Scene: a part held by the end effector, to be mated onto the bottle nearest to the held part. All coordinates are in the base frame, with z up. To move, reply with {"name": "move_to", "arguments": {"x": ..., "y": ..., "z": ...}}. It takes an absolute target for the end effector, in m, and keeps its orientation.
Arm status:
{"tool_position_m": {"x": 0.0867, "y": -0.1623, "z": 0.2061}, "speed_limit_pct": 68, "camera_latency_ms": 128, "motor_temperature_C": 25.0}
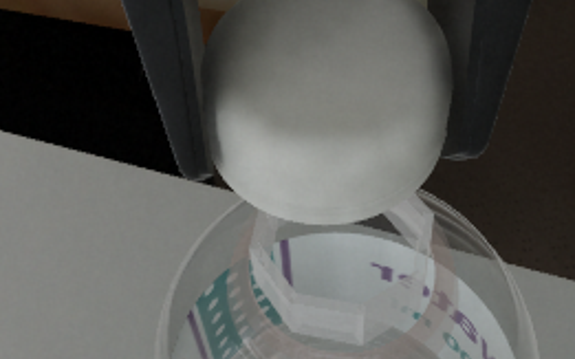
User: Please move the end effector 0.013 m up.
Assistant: {"name": "move_to", "arguments": {"x": 0.0867, "y": -0.1623, "z": 0.2191}}
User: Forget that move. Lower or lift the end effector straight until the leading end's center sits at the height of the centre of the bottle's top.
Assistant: {"name": "move_to", "arguments": {"x": 0.0867, "y": -0.1623, "z": 0.1944}}
